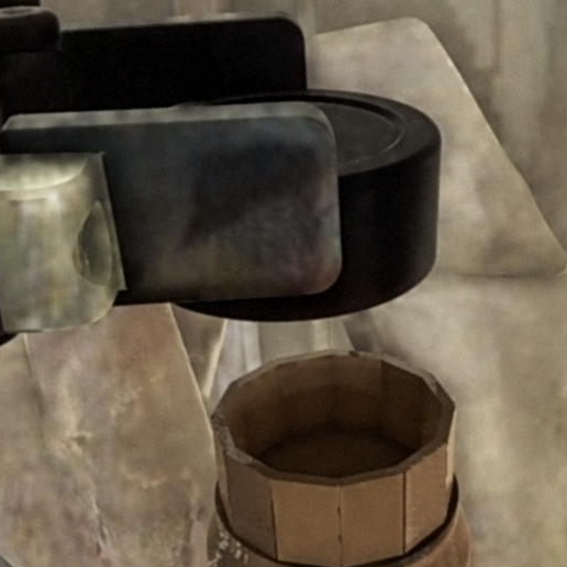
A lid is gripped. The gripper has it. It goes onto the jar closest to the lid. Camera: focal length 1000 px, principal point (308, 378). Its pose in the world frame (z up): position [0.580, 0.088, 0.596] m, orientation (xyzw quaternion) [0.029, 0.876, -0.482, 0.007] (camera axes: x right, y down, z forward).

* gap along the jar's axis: 26.4 mm
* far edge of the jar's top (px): (328, 347)
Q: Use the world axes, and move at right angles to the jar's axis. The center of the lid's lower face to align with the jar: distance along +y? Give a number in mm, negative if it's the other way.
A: +3.2
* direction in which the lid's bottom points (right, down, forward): [0.03, 0.86, 0.52]
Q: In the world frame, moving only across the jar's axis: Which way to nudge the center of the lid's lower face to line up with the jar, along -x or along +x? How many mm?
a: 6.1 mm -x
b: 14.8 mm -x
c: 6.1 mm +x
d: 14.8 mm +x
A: a
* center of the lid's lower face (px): (286, 252)
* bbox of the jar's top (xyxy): [213, 348, 453, 484]
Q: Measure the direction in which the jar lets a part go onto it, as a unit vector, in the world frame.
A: [0.00, 0.00, -1.00]
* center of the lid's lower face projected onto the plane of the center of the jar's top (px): (294, 400)
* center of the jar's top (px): (333, 409)
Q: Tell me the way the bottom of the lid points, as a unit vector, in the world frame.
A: [0.01, 0.02, -1.00]
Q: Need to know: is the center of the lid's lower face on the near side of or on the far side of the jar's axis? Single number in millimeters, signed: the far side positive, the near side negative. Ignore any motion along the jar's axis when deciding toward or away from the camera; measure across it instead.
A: +3.0
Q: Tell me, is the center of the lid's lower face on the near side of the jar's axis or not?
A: no
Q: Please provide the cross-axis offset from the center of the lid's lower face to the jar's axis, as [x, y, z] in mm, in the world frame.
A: [-6.1, 3.2, 0.0]
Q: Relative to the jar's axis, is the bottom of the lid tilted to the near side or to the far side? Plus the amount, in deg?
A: near side, 1°
